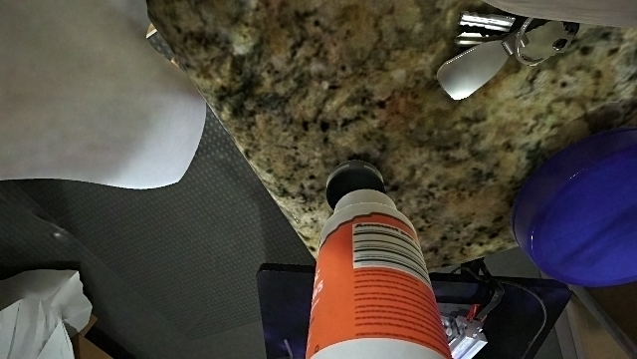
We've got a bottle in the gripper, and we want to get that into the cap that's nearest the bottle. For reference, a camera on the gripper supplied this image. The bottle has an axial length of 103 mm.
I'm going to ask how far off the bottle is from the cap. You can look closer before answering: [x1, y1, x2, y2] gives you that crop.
[240, 109, 490, 359]
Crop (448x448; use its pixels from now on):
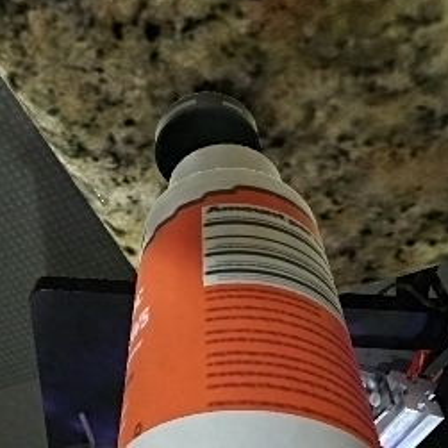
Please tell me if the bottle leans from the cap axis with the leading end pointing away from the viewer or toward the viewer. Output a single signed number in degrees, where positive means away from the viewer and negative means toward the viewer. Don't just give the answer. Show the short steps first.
If it were straight, the bottle would be seen about 36° from end-on
It's seen about 39° from end-on
Its rear end leans 39 - 36 = 3° away from the viewer, so its leading end points toward the viewer
Answer: -3
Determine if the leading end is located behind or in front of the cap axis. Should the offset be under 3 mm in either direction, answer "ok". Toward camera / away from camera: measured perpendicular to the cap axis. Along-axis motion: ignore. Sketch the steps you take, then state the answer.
Leading end at [224, 190], cap at [207, 154]
Gap along the axis ≈ 26.2 mm
Pushed straight in, it lands at [219, 149]
Its miss has a component of 3.9 px toward the viewer
Scale that way ≈ 2.29 px/mm
Offset = 3.9 / 2.29 = 1.7 mm
Answer: ok
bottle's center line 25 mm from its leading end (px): [228, 244]
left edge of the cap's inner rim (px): [157, 158]
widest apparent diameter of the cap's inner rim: 101 px
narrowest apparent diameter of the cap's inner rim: 84 px
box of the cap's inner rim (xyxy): [157, 109, 258, 195]
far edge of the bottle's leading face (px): [228, 232]
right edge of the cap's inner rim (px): [258, 149]
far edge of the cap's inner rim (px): [211, 194]
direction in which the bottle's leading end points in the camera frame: [0.08, -0.52, 0.85]
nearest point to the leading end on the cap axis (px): [210, 195]
